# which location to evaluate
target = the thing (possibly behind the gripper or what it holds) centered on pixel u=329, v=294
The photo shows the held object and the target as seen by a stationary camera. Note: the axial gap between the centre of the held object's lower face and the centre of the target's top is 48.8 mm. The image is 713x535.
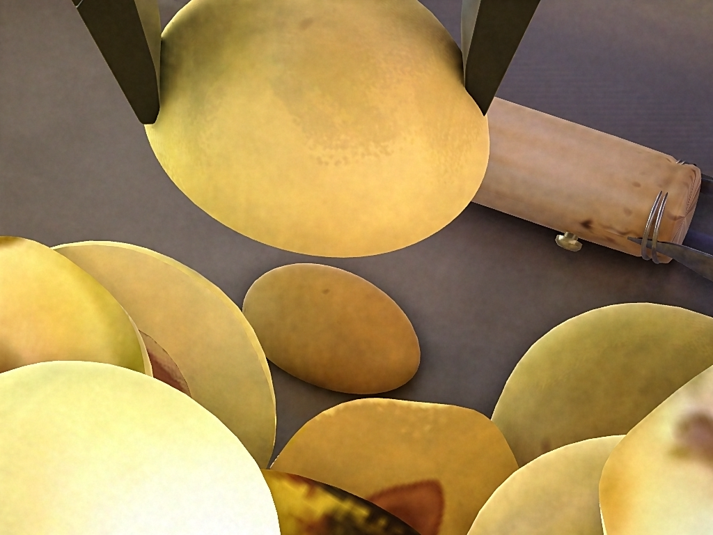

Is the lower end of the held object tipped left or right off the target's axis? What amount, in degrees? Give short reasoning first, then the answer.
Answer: Lower end at [314, 123]
20 mm back along its center line: [314, 60]
If it were straight, that would be at [315, 45]
The difference has a component of 0.3 px left
At about 5.32 px/mm, that's 0.3 / 5.32 = 0.1 mm
Its upper end leans asin(0.1 / 20) = 0° that way
Answer: 0 degrees
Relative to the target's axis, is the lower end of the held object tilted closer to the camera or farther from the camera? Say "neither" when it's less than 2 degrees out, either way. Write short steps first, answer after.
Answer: If it were straight, the held object would be seen about 47° from end-on
It's seen about 36° from end-on
Its upper end leans 47 - 36 = 11° closer to the camera, so its lower end points farther from the camera
Answer: Farther
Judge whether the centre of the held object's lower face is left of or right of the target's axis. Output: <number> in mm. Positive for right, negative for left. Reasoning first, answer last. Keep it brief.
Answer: Lower end at [314, 123], target at [329, 294]
Gap along the axis ≈ 48.8 mm
Pushed straight on, it lands at [311, 294]
Its miss has a component of 17.9 px left
Scale that way ≈ 4.79 px/mm
Offset = 17.9 / 4.79 = 3.7 mm
Answer: -3.7
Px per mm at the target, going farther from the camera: 3.5
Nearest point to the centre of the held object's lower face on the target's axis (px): [333, 123]
